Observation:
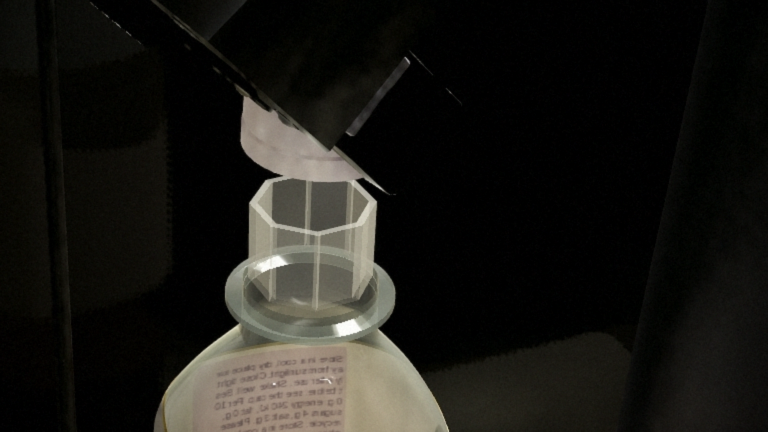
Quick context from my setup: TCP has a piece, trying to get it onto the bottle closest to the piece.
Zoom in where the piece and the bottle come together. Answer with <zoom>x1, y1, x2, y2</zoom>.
<zoom>170, 30, 410, 270</zoom>
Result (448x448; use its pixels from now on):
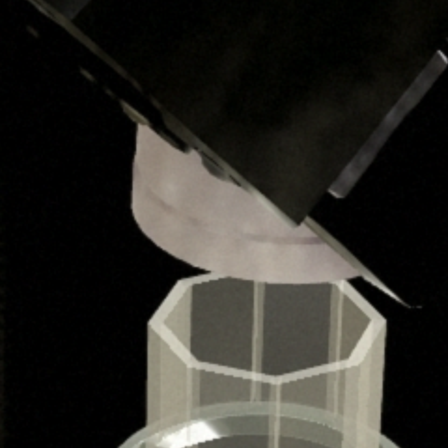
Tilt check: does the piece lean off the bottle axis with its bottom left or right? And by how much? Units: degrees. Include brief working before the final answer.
Bottom at (277, 212)
10 mm back along its center line: (284, 122)
If it were straight, that would be at (281, 122)
The difference has a component of 3.6 px right
At about 10.19 px/mm, that's 3.6 / 10.19 = 0.4 mm
Its rear end leans asin(0.4 / 10) = 2° that way, so its bottom points left
Answer: 2 degrees left
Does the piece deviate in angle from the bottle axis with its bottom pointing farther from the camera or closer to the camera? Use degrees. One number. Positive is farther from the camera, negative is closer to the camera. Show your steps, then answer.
Bottom at (277, 212)
10 mm back along its center line: (284, 122)
If it were straight, that would be at (281, 122)
The difference has a component of 0.0 px closer to the camera
At about 4.61 px/mm, that's 0.0 / 4.61 = 0.0 mm
Its rear end leans asin(0.0 / 10) = 0° that way
Answer: 0
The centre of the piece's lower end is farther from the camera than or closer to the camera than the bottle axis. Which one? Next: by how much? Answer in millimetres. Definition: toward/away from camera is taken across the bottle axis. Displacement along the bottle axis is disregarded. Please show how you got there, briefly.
Bottom at (277, 212), bottle at (268, 321)
Gap along the axis ≈ 10.8 mm
Pushed straight on, it lands at (274, 305)
Its miss has a component of 15.6 px farther from the camera
Scale that way ≈ 4.99 px/mm
Offset = 15.6 / 4.99 = 3.1 mm
Answer: 3.1 mm farther
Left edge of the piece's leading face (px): (131, 202)
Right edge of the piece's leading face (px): (423, 222)
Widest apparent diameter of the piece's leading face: 292 px
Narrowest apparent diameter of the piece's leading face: 139 px
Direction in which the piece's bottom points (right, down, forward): [-0.09, 0.86, 0.51]
